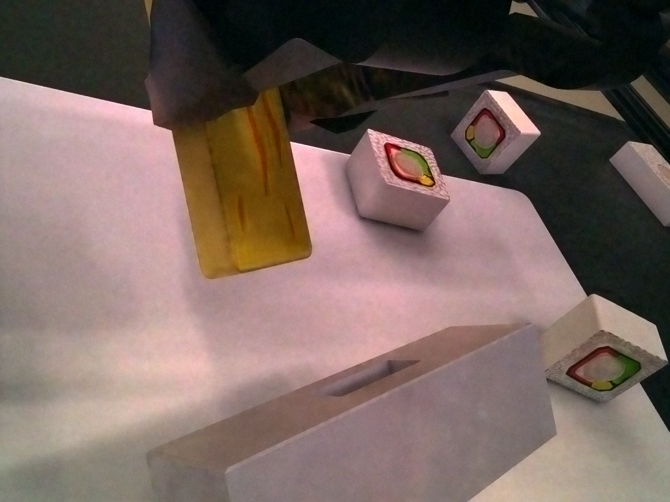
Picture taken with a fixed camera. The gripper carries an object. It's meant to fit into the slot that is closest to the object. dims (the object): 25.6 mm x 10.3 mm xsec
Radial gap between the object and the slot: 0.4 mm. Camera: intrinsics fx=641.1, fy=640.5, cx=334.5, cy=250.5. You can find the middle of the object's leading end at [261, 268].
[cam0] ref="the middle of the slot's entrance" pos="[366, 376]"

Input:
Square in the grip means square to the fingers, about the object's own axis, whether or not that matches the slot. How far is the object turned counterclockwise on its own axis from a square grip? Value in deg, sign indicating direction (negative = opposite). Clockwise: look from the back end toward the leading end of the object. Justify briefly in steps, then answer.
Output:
Across its leading end, its midline runs from [245, 272] to [278, 265]
Square in the fingers, that would run from [246, 271] to [276, 265]
So it's rolled about 6° counterclockwise
So: 6
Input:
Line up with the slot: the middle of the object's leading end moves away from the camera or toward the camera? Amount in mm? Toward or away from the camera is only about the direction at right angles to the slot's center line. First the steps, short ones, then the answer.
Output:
Leading end at [261, 268], slot at [366, 376]
Gap along the axis ≈ 28.2 mm
Pushed straight in, it lands at [287, 394]
Its miss has a component of 0.1 px toward the camera
Scale that way ≈ 1.02 px/mm
Offset = 0.1 / 1.02 = 0.1 mm
So: 0.1 mm away
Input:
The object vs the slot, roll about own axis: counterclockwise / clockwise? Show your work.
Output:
Across its leading end, its midline runs from [245, 272] to [278, 265]
Matched to the slot, that would run from [247, 271] to [275, 266]
So it's rolled about 10° counterclockwise
So: counterclockwise
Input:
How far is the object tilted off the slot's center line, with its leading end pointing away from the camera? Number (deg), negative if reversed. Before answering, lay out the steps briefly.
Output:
If it were straight, the object would be seen about 88° from end-on
It's seen about 89° from end-on
Its back end leans 89 - 88 = 1° away from the camera, so its leading end points toward the camera
So: -1
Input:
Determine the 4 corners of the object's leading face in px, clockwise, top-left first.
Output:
[202, 281], [281, 263], [314, 257], [237, 274]
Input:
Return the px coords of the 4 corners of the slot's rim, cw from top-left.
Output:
[306, 394], [387, 360], [422, 360], [341, 396]
